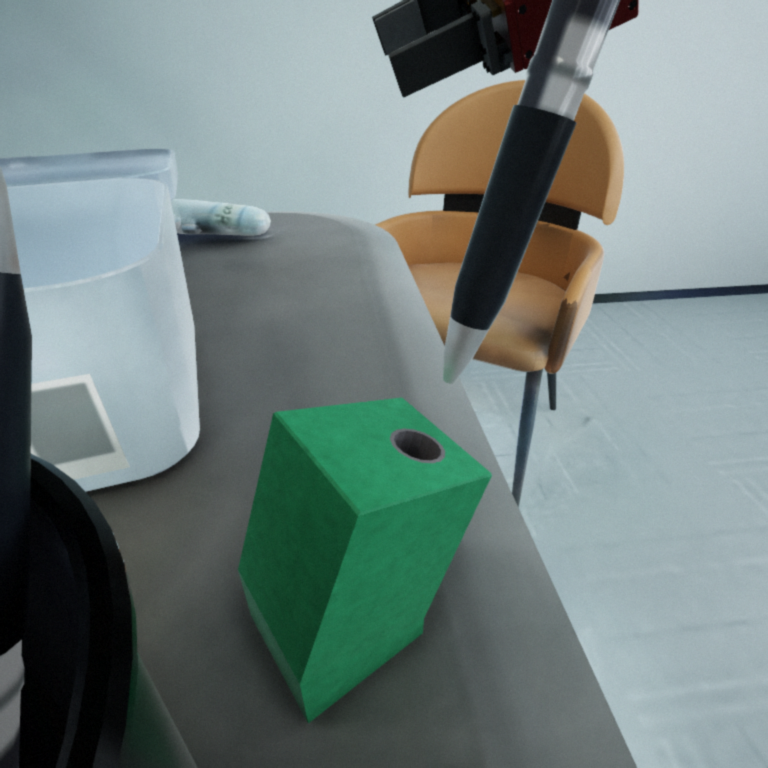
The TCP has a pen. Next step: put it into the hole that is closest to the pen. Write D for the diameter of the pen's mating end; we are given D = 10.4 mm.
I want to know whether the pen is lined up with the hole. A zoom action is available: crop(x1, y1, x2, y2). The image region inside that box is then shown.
crop(330, 180, 690, 540)
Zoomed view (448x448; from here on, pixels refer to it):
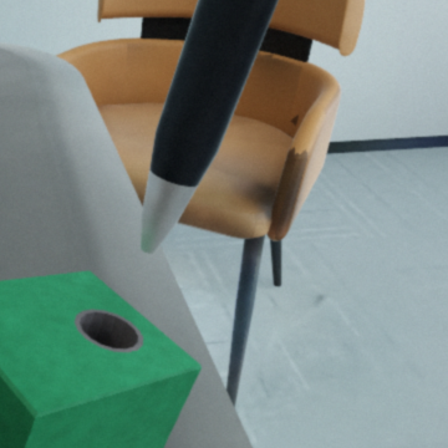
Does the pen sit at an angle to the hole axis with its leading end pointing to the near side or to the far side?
far side
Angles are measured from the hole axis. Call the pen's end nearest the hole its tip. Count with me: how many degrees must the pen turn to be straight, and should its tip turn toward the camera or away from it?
1.6 degrees, toward the camera.
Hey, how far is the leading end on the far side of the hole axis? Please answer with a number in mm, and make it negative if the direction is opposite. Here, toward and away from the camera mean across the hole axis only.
-3
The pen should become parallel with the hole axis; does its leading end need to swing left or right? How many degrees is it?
1.3° left
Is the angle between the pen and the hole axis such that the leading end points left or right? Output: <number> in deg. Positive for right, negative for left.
1.3
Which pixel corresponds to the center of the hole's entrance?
[109, 329]
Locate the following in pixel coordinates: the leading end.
[147, 250]
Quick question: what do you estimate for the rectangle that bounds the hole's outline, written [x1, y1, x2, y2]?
[79, 312, 138, 348]
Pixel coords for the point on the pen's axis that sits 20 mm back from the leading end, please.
[186, 141]
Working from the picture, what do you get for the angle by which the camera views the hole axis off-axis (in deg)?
60.0
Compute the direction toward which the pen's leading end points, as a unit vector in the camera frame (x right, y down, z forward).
[-0.25, 0.86, 0.44]
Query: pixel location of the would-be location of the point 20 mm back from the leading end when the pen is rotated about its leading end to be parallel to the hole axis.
[189, 141]
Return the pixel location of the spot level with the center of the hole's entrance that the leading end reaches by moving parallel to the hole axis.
[112, 340]
